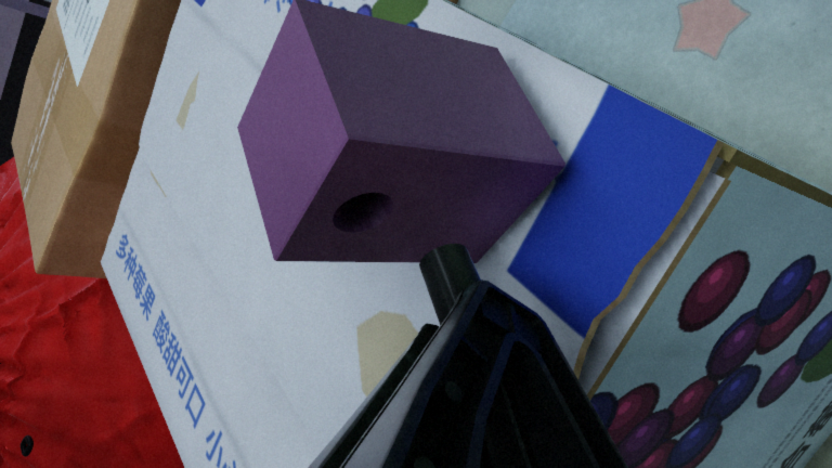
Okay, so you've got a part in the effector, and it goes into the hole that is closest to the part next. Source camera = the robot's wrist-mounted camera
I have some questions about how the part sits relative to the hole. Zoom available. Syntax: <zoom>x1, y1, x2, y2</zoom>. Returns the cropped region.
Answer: <zoom>300, 80, 600, 380</zoom>
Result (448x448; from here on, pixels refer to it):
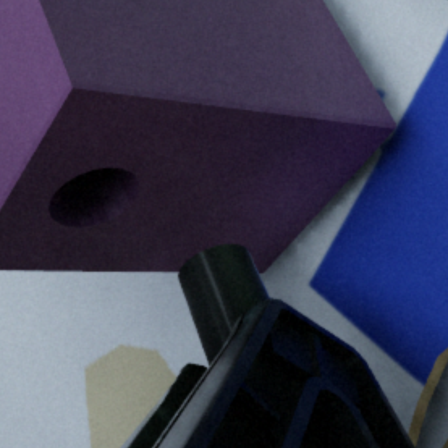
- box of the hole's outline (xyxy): [49, 167, 139, 227]
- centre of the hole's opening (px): [94, 198]
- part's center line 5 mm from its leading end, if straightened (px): [228, 300]
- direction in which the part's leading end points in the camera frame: [-0.31, -0.80, 0.51]
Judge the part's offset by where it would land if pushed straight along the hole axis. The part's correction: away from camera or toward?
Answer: Toward the camera.
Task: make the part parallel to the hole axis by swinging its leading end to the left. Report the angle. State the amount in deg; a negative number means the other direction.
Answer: 1
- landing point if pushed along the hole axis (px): [184, 198]
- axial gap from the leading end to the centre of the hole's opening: 10 mm
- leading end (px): [213, 265]
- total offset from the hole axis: 13 mm
